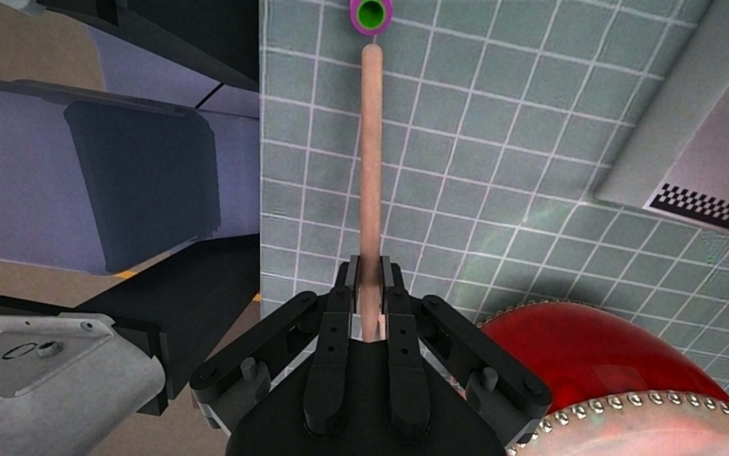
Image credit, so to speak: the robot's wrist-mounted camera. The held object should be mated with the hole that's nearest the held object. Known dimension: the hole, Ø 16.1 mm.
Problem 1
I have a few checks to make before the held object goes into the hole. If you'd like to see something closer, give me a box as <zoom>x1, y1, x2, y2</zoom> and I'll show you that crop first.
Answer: <zoom>270, 0, 430, 160</zoom>
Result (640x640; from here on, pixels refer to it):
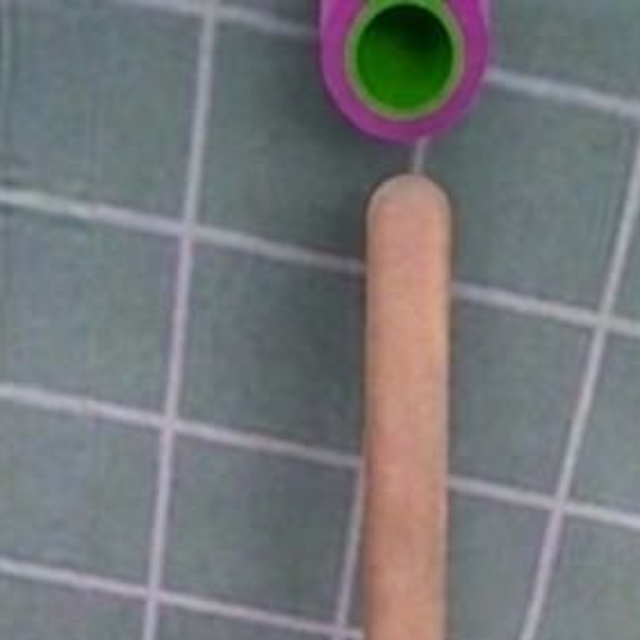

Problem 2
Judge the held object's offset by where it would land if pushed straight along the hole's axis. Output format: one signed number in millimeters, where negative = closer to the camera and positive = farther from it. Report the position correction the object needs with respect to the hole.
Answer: -16.2

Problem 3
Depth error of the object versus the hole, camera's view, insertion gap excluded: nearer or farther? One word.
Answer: farther

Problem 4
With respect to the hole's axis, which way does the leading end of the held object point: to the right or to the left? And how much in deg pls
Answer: 0°

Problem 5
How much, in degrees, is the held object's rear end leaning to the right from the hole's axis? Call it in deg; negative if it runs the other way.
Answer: 0

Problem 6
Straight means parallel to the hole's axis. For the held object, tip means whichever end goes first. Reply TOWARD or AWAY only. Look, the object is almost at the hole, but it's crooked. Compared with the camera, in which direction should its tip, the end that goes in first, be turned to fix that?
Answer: AWAY

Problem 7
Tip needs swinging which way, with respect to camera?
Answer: Away from the camera.

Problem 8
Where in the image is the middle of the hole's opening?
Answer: (404, 58)

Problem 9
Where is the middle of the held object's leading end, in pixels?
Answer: (409, 196)

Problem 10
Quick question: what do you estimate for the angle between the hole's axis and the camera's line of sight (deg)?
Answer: 38°

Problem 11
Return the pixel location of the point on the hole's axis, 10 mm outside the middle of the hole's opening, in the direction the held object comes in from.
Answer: (404, 110)

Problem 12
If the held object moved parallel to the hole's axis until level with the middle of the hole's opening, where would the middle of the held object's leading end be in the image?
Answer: (409, 154)

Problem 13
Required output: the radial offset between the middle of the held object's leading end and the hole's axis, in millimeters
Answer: 16.3 mm
